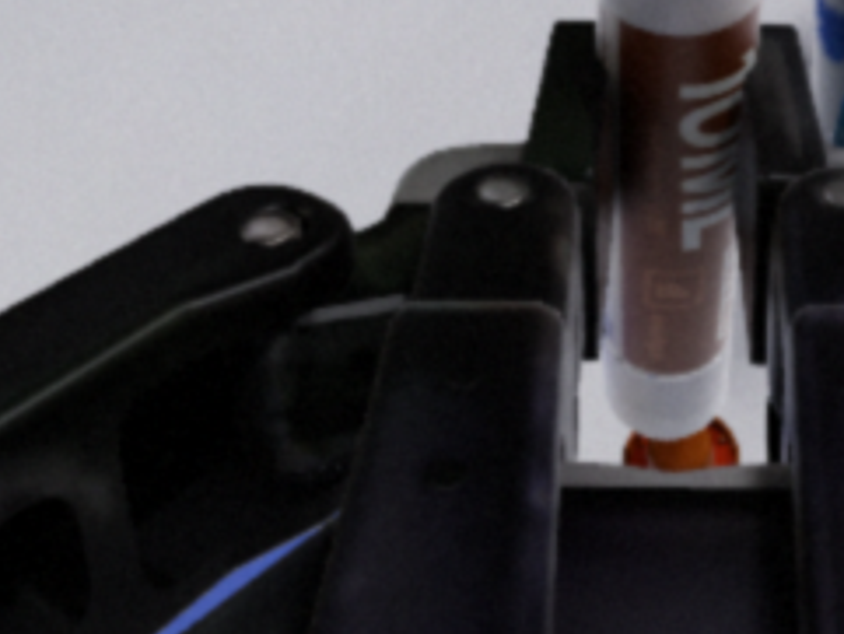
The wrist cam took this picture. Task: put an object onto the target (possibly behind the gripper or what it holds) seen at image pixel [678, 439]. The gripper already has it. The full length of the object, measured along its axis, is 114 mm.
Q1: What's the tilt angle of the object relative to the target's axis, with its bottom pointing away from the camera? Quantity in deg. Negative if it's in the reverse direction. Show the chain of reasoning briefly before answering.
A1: Bottom at (665, 384)
50 mm back along its center line: (673, 167)
If it were straight, that would be at (634, 156)
The difference has a component of 15.0 px closer to the camera
At about 6.21 px/mm, that's 15.0 / 6.21 = 2.4 mm
Its top leans asin(2.4 / 50) = 3° that way, so its bottom points farther from the camera
=> +3

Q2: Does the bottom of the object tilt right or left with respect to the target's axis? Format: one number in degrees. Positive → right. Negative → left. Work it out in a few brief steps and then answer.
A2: Bottom at (665, 384)
50 mm back along its center line: (673, 167)
If it were straight, that would be at (634, 156)
The difference has a component of 37.0 px right
At about 8.33 px/mm, that's 37.0 / 8.33 = 4.4 mm
Its top leans asin(4.4 / 50) = 5° that way, so its bottom points left
=> -5
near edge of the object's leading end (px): (672, 440)
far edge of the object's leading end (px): (658, 331)
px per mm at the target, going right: 6.4
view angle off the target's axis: 30 degrees
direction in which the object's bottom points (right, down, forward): [-0.02, 0.69, 0.72]
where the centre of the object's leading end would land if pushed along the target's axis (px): (674, 449)
